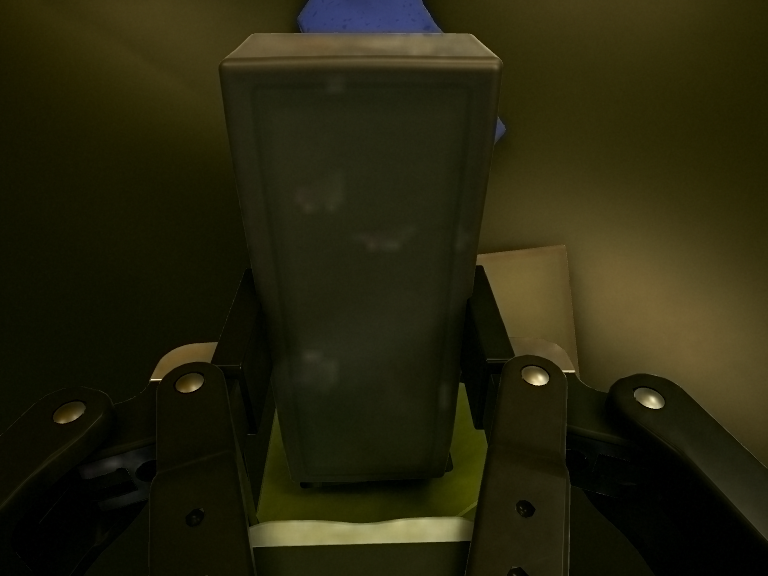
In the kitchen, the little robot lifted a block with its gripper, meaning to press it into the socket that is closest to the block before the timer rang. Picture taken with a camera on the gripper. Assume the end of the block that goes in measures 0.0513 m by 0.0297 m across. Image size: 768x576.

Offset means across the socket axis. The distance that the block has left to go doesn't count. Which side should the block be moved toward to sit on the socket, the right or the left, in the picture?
right
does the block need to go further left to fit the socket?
no
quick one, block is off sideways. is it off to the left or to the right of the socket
to the left
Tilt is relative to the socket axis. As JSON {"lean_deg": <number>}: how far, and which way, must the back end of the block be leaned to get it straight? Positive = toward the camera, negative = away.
{"lean_deg": -4.0}
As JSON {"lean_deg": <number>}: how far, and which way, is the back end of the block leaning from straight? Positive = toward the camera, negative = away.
{"lean_deg": 4.0}
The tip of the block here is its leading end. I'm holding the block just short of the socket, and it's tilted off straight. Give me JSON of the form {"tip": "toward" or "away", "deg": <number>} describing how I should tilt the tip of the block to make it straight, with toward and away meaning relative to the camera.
{"tip": "toward", "deg": 4.0}
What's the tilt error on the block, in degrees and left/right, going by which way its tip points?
6.6° left
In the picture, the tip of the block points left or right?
left
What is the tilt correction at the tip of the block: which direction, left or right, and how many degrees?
Right, 6.6°
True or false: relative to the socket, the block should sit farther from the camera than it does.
True
